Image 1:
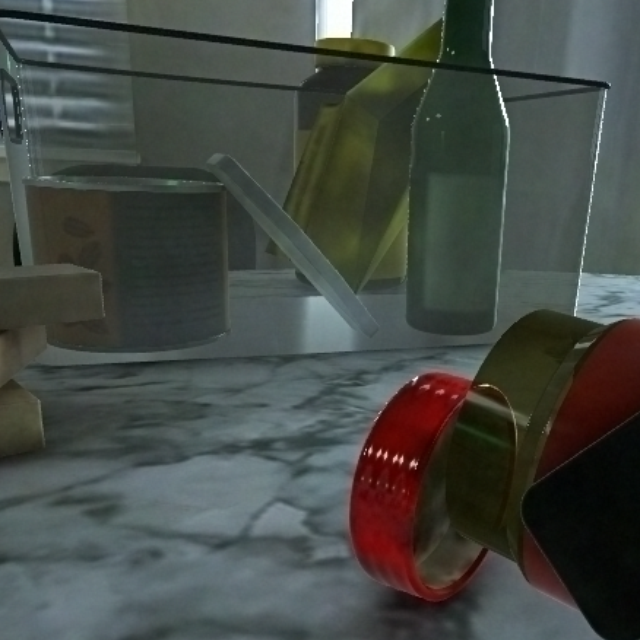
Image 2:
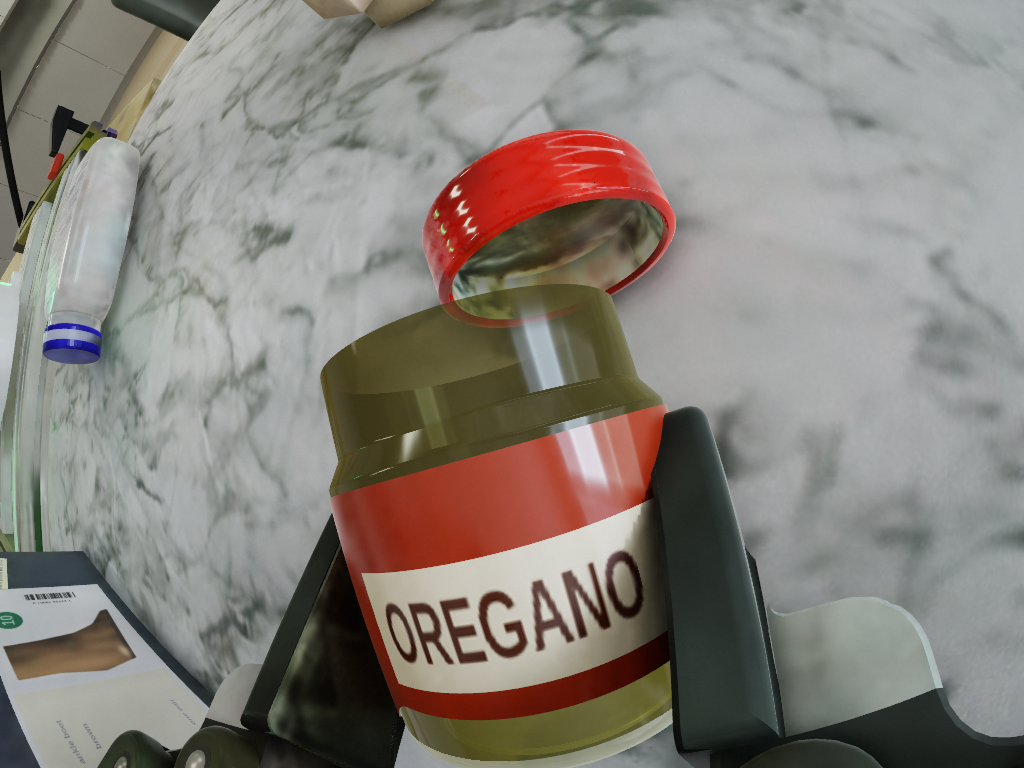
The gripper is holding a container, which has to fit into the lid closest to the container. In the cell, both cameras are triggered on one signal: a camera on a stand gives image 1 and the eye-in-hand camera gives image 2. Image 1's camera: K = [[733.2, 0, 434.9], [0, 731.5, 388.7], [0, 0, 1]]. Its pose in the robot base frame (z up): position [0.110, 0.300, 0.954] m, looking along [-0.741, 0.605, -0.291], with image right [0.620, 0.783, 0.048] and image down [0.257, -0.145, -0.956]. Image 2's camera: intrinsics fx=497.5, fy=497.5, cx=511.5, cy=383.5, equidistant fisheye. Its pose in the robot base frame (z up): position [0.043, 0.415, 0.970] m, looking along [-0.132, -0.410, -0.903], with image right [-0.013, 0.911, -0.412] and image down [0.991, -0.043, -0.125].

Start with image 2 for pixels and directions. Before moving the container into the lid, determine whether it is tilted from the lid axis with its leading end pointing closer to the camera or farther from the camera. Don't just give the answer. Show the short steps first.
If it were straight, the container would be seen about 69° from end-on
It's seen about 76° from end-on
Its tail end leans 76 - 69 = 7° farther from the camera, so its leading end points closer to the camera
Final answer: Closer
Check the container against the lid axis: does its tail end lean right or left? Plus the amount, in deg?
Left, 2°
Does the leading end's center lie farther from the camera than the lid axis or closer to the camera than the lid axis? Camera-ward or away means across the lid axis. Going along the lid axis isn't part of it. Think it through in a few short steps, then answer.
Image 2: leading end at [468, 348], lid at [562, 270]
Image 1: leading end at [515, 426], lid at [468, 493]
Let g be the gap along the axis, d the offset away from image 2's camera, and s the offset to the right in image 2
s ≈ -17.3 mm
In image 2 it looks 4.9 mm out along the axis: 0.9 g + 0.43 d + 0.05 s = 4.9
In image 1 it looks -12.8 mm across the axis (down is positive): 0.98 d - 0.19 s = -12.8
Solving: g = 14.2 mm, d = -16.4 mm
Final answer: Closer
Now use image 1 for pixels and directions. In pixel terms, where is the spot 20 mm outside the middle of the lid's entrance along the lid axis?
[563, 521]
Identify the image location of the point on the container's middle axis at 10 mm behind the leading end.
[569, 446]
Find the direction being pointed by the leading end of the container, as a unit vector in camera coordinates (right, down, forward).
[-0.80, -0.29, 0.52]
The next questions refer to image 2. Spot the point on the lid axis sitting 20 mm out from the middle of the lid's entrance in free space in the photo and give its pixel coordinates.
[602, 375]
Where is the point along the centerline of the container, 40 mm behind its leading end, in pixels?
[551, 633]
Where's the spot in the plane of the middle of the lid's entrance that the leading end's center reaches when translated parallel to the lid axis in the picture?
[443, 261]
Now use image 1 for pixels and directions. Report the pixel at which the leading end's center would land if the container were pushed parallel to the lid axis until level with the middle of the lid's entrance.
[442, 409]
